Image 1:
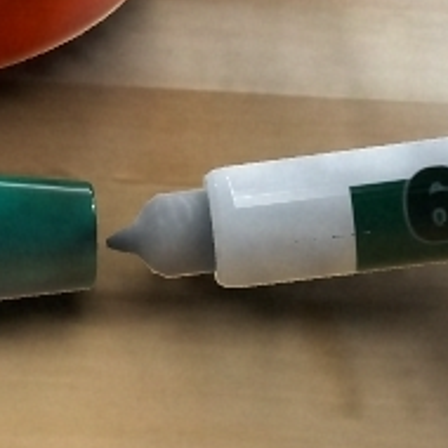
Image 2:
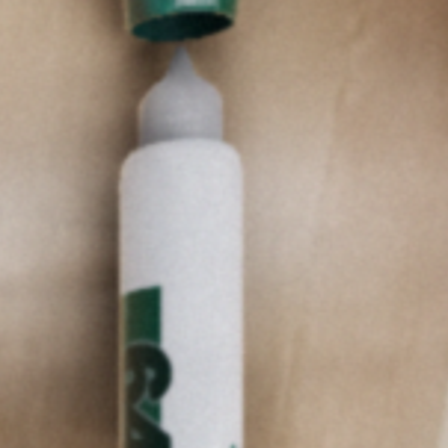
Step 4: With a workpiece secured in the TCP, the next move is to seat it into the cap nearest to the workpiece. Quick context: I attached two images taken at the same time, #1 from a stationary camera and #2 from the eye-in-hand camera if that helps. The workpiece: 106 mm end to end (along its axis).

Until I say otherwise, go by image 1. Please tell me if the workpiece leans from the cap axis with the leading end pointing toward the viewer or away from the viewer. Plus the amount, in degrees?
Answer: Away, 6 degrees
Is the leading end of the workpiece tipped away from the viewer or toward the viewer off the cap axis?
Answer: Away
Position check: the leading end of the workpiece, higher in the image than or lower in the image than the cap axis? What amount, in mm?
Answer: Lower, 1 mm
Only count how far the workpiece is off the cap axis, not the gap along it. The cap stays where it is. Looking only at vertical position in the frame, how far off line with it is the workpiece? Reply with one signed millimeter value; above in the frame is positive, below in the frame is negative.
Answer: -1 mm
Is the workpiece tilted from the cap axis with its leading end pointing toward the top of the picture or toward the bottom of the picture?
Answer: Down
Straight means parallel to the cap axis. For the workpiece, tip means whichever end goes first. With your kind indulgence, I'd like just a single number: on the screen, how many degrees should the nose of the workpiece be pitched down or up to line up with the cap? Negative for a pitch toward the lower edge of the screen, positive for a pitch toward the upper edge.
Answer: +6°
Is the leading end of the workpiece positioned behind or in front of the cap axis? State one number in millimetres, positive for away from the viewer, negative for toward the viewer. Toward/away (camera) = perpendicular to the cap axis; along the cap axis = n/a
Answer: 1
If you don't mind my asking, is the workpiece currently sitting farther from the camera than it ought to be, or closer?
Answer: farther
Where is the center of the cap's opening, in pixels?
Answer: (91, 234)
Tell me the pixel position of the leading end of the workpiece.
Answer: (106, 243)
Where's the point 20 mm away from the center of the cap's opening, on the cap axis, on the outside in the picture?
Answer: (230, 231)
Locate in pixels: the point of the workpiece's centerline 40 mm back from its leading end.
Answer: (384, 207)
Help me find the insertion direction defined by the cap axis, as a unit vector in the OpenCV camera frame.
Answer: [-0.99, 0.03, -0.09]
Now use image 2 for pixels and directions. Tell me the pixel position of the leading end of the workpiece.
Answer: (180, 48)
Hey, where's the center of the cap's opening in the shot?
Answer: (181, 27)
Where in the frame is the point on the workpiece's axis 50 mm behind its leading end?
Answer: (180, 402)
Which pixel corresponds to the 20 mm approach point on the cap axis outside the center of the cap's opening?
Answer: (180, 178)
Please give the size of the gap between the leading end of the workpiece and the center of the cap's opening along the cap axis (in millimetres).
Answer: 2 mm
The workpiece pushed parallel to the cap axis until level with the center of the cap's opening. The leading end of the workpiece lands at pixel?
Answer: (180, 30)
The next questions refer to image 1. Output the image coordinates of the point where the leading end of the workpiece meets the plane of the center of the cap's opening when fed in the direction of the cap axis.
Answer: (90, 244)
